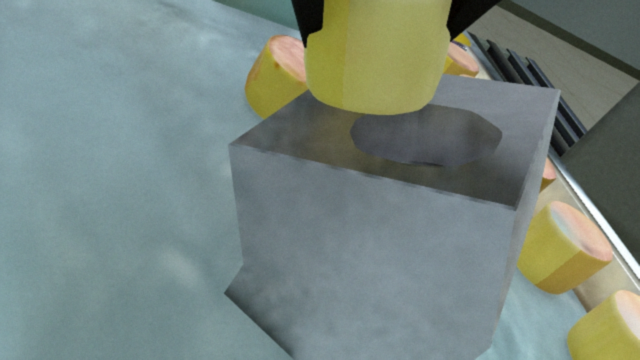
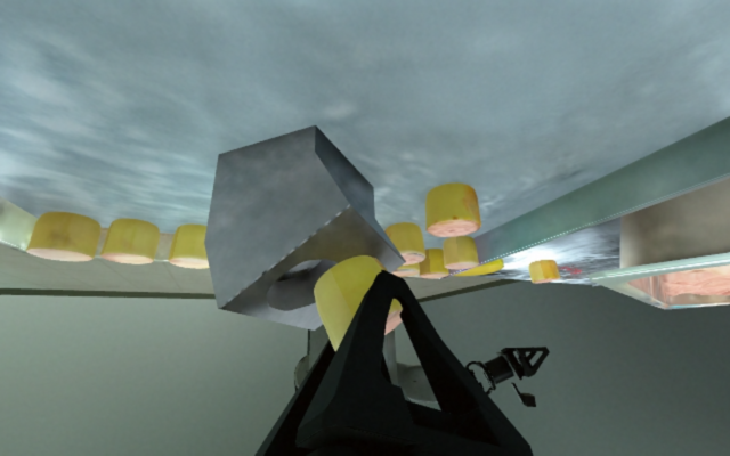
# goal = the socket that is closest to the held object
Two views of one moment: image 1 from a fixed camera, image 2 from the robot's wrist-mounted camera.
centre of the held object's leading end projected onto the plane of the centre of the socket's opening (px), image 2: (341, 267)
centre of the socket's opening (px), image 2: (305, 286)
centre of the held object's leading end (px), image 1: (368, 98)
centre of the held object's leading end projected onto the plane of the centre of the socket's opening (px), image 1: (368, 111)
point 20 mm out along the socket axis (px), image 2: (320, 320)
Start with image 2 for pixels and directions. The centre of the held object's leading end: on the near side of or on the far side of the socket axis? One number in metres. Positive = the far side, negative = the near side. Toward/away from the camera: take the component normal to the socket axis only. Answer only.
-0.0008
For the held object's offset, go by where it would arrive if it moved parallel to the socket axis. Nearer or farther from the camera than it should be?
nearer
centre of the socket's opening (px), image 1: (424, 131)
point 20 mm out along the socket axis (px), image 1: (430, 59)
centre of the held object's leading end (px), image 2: (344, 273)
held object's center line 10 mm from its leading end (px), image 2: (353, 290)
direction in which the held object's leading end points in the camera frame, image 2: [-0.45, -0.76, 0.48]
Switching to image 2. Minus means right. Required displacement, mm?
20.0 mm
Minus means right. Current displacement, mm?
-20.0 mm
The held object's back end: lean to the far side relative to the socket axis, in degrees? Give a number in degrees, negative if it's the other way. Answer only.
7.1
